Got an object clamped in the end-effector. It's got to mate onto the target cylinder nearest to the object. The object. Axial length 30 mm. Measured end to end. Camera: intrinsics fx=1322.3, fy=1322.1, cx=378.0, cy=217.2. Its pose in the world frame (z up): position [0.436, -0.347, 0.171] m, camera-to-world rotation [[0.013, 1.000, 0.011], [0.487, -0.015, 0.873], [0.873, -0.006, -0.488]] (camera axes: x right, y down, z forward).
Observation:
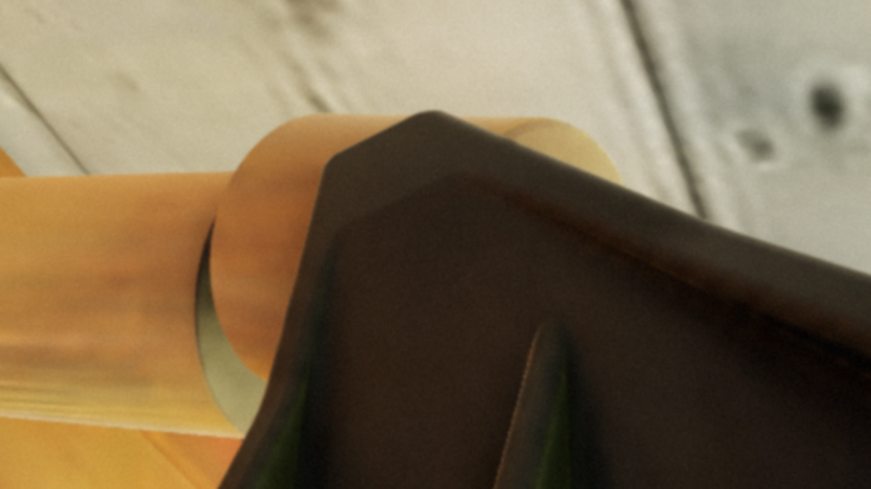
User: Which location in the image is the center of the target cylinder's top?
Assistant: [278, 304]

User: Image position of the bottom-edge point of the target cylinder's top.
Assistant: [275, 441]

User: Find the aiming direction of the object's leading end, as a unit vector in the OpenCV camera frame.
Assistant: [-0.69, -0.07, 0.72]

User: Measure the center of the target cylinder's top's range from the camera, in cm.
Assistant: 14.6 cm

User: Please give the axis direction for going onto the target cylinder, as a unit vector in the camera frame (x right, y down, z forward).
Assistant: [-0.87, 0.01, 0.49]

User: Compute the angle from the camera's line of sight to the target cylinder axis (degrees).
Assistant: 57 degrees

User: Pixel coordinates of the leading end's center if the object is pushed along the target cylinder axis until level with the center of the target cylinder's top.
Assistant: [248, 253]

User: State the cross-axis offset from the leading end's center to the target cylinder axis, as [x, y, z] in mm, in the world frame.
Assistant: [5.8, 5.7, 0.0]

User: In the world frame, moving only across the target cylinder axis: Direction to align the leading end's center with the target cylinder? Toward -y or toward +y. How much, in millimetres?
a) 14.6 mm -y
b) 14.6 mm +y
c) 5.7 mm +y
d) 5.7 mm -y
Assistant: c

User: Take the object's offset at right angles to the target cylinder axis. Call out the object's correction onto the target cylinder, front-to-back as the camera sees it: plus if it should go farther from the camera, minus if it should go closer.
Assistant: +6.0 mm

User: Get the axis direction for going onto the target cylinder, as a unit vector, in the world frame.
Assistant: [0.00, 0.00, -1.00]

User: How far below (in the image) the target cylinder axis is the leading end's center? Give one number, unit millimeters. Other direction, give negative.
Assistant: -5.5

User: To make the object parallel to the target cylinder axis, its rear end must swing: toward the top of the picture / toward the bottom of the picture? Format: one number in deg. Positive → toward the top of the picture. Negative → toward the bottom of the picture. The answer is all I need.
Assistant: 5

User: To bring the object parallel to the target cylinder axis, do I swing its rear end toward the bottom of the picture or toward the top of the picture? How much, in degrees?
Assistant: up, 5 degrees

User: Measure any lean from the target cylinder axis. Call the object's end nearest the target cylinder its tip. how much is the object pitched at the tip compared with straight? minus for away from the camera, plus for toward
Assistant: -17°

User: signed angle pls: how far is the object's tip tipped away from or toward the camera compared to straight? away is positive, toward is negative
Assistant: +17°
